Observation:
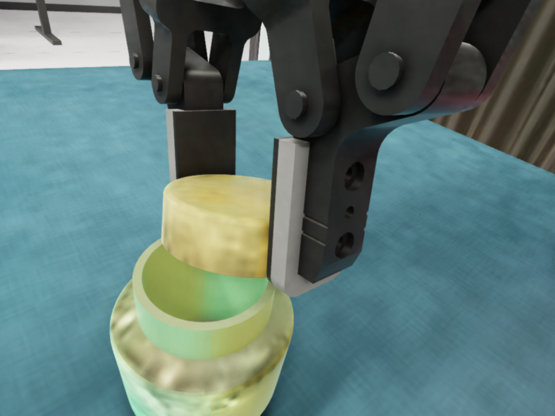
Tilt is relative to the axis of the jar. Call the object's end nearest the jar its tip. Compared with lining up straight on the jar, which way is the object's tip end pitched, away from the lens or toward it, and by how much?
Toward the lens, 17°
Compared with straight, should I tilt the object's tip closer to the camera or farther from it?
Farther from the camera.
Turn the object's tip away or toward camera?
away
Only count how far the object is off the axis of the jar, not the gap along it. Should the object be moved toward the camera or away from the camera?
toward the camera
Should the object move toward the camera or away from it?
toward
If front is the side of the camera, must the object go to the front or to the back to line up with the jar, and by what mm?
To the front, 6 mm.
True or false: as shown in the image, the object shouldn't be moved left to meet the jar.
False
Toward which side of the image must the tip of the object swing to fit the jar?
Right
